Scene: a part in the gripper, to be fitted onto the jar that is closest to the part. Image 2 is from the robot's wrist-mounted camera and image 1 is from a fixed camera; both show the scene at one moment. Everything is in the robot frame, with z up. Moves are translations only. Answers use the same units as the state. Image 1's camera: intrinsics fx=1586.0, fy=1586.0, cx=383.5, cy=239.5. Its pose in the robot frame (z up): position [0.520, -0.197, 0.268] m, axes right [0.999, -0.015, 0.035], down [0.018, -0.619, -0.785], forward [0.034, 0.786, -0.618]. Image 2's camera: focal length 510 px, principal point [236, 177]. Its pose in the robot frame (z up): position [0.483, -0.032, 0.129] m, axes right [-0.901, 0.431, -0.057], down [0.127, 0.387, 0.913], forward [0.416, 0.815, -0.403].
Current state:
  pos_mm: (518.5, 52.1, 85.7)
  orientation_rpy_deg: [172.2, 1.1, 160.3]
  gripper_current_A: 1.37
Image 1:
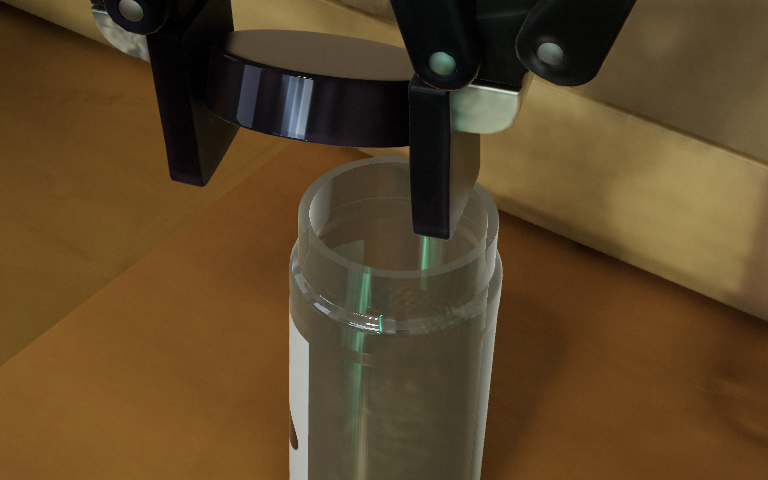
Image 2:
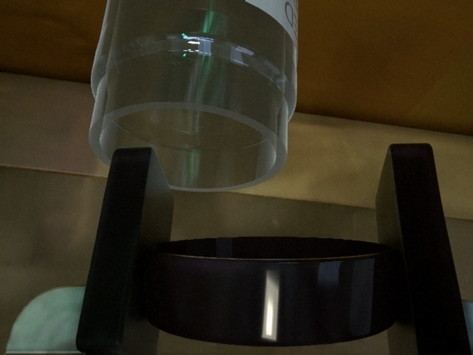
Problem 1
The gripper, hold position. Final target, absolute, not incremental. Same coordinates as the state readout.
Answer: (518.5, 52.1, 85.7)
